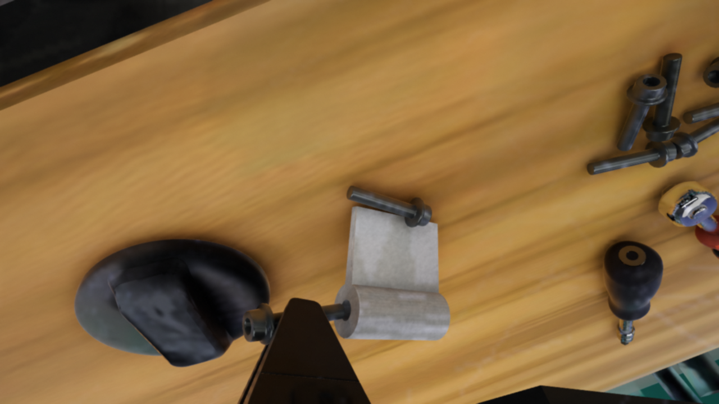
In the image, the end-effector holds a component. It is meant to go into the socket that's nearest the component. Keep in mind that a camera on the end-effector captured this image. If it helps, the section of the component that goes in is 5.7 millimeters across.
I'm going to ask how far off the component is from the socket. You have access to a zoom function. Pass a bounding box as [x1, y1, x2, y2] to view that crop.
[280, 260, 380, 360]
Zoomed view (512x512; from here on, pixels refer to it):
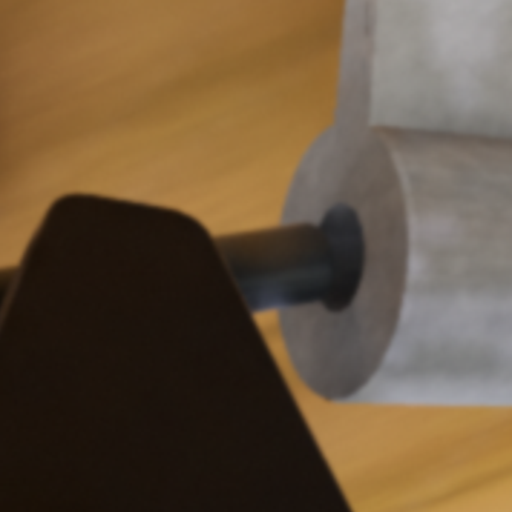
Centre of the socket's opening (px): [338, 257]
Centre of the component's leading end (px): [313, 261]
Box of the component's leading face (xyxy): [291, 221, 336, 301]
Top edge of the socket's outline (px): [341, 202]
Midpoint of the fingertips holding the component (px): [86, 243]
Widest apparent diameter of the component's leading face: 81 px
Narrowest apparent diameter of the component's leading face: 44 px
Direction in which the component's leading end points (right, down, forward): [0.78, 0.04, 0.62]
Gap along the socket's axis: 2 mm
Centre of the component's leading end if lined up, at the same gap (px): [313, 255]
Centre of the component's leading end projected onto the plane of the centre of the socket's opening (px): [338, 262]
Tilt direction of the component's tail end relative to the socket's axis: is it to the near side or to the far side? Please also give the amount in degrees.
7 degrees to the near side
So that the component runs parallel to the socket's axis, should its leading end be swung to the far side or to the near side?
Near side
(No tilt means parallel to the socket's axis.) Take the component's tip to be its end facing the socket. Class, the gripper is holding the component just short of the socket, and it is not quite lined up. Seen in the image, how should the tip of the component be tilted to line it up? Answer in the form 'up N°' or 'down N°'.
down 10°
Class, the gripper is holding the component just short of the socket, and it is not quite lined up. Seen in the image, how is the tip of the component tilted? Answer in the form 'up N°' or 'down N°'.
up 10°
